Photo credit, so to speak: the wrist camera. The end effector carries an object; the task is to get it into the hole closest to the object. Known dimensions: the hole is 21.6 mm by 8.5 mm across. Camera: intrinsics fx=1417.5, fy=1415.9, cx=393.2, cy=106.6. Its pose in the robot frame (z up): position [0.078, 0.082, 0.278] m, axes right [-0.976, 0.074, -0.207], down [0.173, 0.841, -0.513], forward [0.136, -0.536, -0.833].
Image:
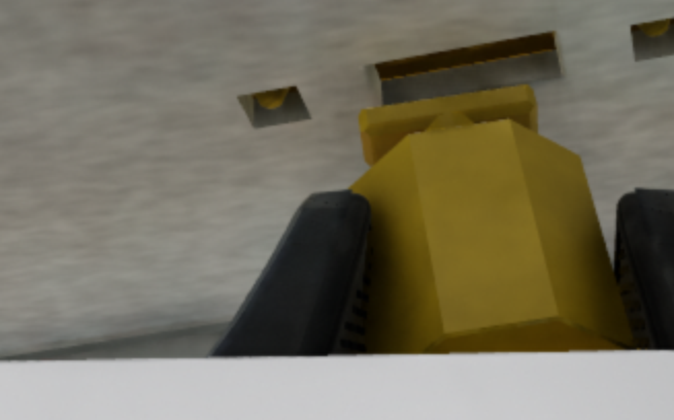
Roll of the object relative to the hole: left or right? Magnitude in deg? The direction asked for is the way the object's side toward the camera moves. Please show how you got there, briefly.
Across its leading end, its midline runs from (359, 124) to (531, 98)
Matched to the hole, that would run from (361, 132) to (530, 90)
So it's rolled about 8° right
So: 8° right
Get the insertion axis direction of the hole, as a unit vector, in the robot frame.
[0.00, -1.00, -0.04]
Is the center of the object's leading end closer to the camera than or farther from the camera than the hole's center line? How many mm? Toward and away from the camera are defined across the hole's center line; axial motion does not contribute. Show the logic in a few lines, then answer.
Leading end at (445, 111), hole at (465, 73)
Gap along the axis ≈ 4.9 mm
Pushed straight in, it lands at (441, 77)
Its miss has a component of 0.6 px farther from the camera
Scale that way ≈ 5.01 px/mm
Offset = 0.6 / 5.01 = 0.1 mm
So: 0.1 mm farther
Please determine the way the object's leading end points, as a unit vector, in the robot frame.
[0.09, -0.98, -0.18]
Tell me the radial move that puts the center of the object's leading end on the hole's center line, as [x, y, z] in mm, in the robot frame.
[-2.8, 0.0, -0.2]
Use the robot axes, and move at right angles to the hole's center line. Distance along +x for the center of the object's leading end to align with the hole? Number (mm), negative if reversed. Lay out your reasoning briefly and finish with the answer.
Move right ≈ 2.8 mm, along [-0.99, 0.00, -0.11]
Move farther from the camera ≈ -0.1 mm, along [0.11, 0.04, -0.99]
x: 2.8 × -0.99 + -0.1 × 0.11 = -2.8 mm
So: -2.8
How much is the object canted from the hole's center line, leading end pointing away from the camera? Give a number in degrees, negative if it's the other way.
+9
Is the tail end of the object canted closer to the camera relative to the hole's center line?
yes
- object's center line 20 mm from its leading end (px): (474, 248)
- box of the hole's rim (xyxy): [366, 34, 561, 110]
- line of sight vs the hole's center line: 54°
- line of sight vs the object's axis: 47°
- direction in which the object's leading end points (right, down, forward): [-0.12, -0.72, 0.69]
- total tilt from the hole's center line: 10°
